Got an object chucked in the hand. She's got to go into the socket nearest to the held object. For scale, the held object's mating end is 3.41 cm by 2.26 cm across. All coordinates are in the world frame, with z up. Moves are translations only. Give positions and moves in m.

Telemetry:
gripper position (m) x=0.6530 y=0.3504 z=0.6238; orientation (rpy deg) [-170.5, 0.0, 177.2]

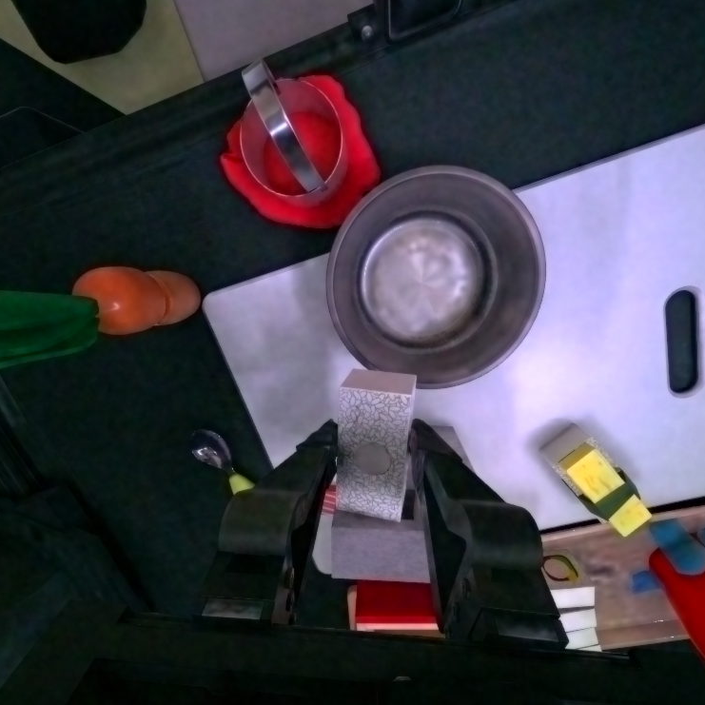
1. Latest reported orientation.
[-170.5, 0.0, 177.2]
